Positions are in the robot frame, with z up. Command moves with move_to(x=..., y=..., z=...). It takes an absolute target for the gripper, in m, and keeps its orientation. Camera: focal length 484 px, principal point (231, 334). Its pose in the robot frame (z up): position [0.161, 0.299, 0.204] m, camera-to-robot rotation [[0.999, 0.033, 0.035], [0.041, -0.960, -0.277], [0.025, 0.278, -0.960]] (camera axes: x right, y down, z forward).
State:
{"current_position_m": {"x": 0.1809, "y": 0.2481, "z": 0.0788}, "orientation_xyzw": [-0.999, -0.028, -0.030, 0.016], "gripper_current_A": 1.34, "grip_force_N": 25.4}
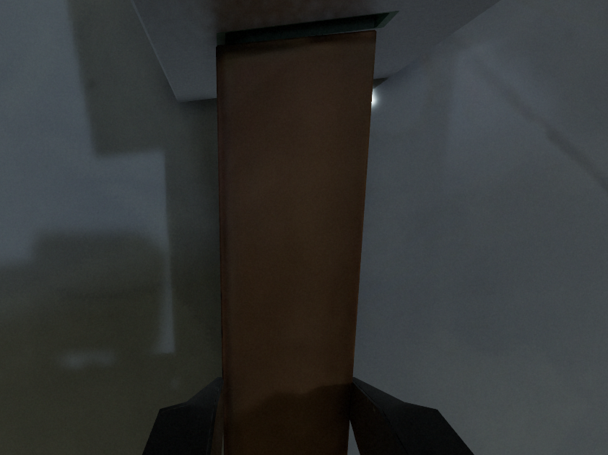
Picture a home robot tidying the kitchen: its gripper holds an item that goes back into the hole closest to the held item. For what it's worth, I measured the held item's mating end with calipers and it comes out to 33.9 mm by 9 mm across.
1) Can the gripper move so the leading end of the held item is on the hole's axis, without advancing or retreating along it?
move_to(x=0.1830, y=0.2484, z=0.0787)
